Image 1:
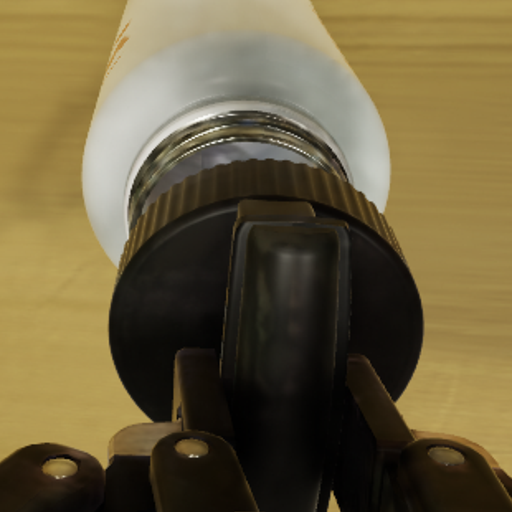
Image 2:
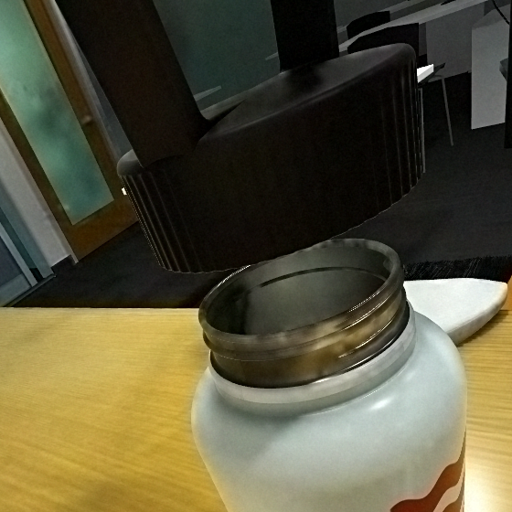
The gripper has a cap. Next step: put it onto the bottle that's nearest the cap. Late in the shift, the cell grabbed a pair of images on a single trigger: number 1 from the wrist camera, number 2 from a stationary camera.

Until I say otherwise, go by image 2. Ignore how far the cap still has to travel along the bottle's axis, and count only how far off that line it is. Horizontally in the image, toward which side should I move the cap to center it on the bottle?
The left.

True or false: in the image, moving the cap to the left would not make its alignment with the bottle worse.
True

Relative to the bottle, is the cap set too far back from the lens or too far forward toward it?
Too far forward toward the lens, 3.7 mm.
